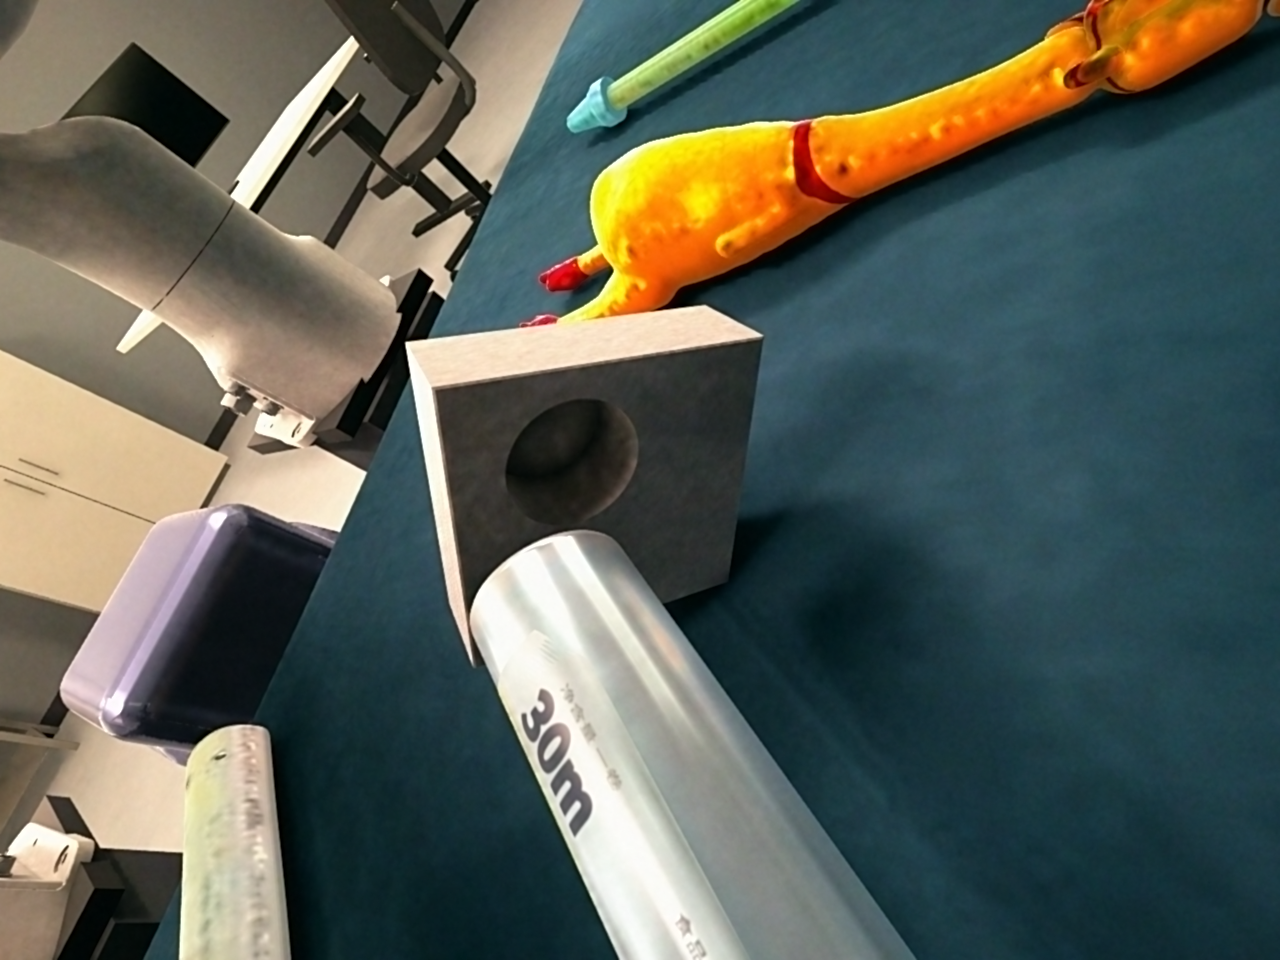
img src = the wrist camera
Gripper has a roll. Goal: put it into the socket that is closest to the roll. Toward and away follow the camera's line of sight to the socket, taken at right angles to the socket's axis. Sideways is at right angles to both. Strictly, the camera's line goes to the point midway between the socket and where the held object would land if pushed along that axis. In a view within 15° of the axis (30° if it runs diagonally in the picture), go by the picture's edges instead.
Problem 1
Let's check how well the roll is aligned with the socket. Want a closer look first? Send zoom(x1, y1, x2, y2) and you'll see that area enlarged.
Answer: zoom(110, 190, 880, 960)
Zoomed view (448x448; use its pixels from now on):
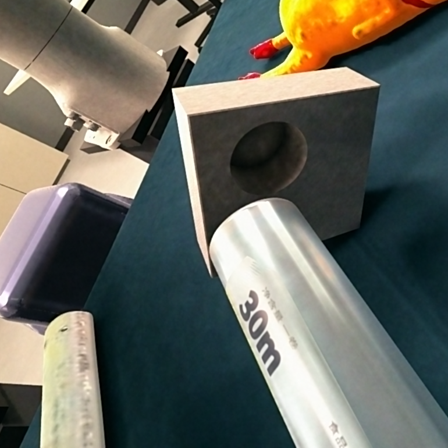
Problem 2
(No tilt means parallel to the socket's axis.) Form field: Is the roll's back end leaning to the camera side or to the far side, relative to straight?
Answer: The back end leans 12° to the far side.
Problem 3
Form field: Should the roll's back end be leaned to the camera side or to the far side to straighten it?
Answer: The back end should be leaned 12° to the camera side.
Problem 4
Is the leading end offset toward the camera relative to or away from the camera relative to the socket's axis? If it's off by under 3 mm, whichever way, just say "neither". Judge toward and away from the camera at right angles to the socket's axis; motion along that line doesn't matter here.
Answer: neither
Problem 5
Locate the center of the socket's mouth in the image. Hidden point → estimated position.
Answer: (270,160)
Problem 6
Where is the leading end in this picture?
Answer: (254,230)
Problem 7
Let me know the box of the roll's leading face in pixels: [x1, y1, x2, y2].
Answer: [208, 195, 295, 262]
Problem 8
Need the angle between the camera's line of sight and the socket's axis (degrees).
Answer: 37
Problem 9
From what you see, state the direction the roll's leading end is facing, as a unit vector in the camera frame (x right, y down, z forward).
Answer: [-0.51, -0.63, 0.59]
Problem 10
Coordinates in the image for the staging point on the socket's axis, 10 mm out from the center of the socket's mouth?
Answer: (279,170)
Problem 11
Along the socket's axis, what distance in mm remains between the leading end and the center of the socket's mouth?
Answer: 32.0 mm
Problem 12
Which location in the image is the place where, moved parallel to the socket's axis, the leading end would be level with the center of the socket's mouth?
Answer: (229,187)
